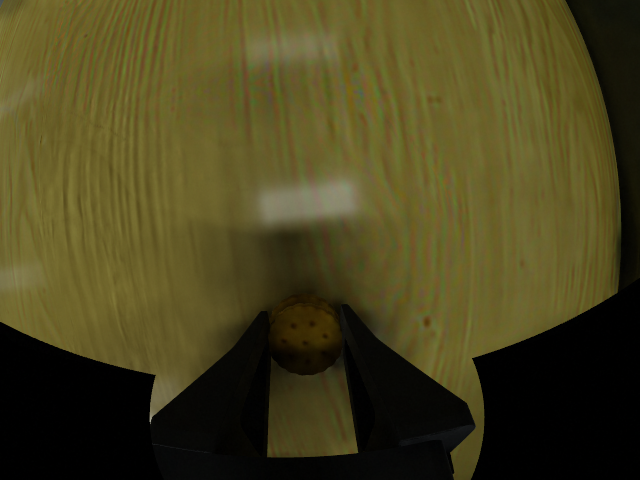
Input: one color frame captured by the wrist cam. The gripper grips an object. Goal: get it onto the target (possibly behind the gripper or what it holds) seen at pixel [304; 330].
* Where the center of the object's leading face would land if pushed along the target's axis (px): (305, 335)
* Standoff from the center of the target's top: 3.7 mm
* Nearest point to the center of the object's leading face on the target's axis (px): (304, 333)
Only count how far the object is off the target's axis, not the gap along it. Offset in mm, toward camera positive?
-2.6 mm
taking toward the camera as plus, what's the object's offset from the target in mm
-2.6 mm
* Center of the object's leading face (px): (305, 338)
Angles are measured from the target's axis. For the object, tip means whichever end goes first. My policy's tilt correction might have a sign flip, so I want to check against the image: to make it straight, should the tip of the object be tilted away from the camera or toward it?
The tip should be tilted toward the camera.
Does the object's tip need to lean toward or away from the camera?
It needs to lean toward the camera.
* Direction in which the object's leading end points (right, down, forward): [-0.07, 0.01, 1.00]
